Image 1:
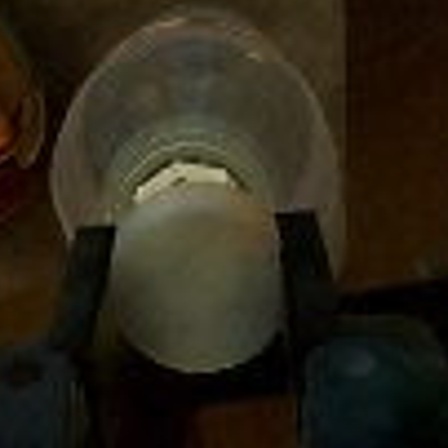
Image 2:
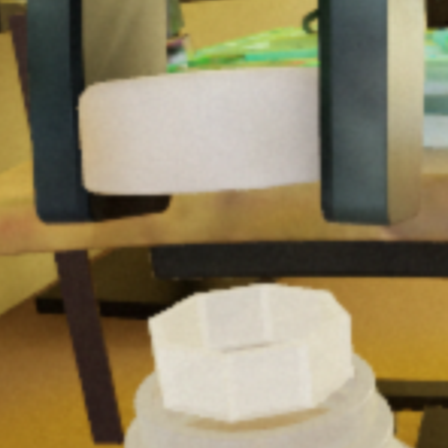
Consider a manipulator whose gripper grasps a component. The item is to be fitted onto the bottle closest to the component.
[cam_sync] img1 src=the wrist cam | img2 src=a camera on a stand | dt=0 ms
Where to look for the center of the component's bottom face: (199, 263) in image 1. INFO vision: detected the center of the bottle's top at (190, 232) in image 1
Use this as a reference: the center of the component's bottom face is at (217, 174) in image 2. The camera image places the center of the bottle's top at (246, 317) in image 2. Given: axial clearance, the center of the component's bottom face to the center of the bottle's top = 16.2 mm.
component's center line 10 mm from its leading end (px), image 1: (199, 290)
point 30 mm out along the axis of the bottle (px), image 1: (187, 290)
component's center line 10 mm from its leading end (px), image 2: (210, 82)
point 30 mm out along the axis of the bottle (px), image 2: (215, 46)
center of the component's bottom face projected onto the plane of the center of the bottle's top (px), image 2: (234, 315)
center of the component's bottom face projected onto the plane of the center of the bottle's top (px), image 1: (200, 234)
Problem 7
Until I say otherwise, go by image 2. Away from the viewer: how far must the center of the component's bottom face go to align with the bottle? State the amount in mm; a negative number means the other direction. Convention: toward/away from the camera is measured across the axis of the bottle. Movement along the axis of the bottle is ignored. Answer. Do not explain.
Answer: -1.1
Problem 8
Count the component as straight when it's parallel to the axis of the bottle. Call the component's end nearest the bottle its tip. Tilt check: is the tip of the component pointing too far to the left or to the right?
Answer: left
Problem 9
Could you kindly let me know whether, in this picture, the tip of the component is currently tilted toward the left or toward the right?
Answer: The tip is tilted toward the left.
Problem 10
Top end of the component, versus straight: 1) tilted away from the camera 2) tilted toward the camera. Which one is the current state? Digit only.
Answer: 1
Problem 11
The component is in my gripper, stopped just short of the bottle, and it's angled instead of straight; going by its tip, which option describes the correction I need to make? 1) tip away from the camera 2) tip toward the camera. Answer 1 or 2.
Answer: 1
